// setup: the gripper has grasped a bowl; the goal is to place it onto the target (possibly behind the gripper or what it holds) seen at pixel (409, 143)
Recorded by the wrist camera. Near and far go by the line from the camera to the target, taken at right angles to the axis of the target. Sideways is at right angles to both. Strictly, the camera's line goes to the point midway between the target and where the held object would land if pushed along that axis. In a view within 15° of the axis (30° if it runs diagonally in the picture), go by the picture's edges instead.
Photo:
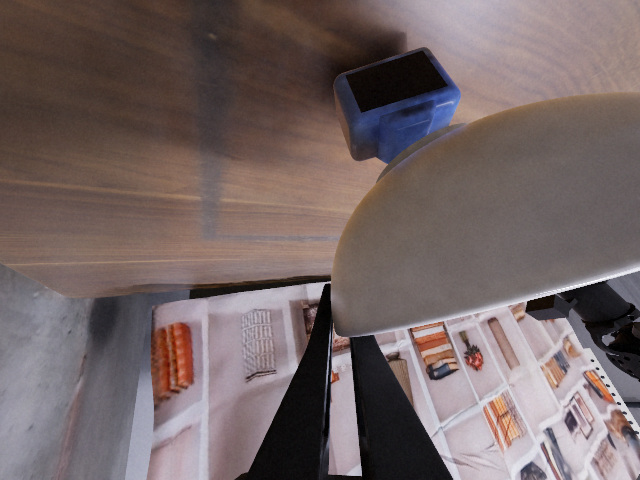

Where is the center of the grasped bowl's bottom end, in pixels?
[424, 167]

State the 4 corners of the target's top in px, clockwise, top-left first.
[394, 128], [435, 115], [421, 156], [388, 166]

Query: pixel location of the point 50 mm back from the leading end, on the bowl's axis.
[474, 253]

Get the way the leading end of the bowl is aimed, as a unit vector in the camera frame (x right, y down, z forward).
[-0.30, -0.89, 0.33]

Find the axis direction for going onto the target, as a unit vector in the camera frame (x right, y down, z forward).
[-0.21, -0.89, 0.41]

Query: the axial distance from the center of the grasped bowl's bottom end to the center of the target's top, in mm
22.9 mm

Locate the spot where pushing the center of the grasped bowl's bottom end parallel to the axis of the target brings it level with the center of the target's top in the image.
[407, 138]

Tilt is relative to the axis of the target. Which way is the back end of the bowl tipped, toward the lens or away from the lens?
Away from the lens

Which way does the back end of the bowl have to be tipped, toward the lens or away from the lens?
Toward the lens

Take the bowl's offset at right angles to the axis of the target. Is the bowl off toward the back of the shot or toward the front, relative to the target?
Toward the front

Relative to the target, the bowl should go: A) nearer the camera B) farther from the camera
B

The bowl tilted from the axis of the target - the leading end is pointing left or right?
left

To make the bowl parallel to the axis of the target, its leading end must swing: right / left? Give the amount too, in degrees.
right, 2 deg
